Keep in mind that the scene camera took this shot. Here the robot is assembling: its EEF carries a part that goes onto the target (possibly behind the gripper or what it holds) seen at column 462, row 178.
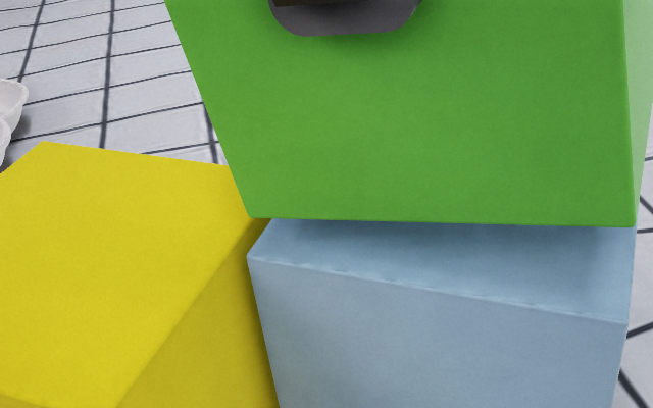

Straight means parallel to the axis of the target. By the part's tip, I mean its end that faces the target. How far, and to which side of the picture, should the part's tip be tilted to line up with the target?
10° to the left

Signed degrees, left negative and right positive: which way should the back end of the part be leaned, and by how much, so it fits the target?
+10°

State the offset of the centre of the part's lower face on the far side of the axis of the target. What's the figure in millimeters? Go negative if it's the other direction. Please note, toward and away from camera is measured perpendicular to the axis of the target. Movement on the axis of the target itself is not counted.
3.7

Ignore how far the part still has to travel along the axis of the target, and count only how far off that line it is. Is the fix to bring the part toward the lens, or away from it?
Toward the lens, 3.7 mm.

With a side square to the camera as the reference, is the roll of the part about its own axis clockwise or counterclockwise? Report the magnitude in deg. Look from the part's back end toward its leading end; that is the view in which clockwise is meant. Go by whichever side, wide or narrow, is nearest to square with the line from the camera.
19° clockwise

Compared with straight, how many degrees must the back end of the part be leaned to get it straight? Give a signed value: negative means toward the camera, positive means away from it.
-2°

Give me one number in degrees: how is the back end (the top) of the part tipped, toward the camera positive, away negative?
-2°

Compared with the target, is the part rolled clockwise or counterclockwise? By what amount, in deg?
1° clockwise

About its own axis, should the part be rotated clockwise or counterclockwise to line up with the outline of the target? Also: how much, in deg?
1° counterclockwise

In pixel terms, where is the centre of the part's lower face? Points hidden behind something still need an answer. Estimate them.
x=467, y=122

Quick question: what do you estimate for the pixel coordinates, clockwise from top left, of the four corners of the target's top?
x=360, y=88, x=648, y=113, x=630, y=325, x=242, y=254

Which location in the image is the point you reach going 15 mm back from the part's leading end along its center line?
x=455, y=56

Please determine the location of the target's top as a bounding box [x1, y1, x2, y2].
[242, 88, 648, 325]

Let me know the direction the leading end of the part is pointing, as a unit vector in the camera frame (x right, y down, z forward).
[0.26, 0.82, 0.51]

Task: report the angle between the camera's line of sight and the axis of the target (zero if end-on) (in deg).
56

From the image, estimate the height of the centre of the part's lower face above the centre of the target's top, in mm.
11.4

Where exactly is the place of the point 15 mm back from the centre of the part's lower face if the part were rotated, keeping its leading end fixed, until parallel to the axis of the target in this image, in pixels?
x=468, y=56

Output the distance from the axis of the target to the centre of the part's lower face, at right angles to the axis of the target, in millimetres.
3.8

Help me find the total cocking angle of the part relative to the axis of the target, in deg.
10
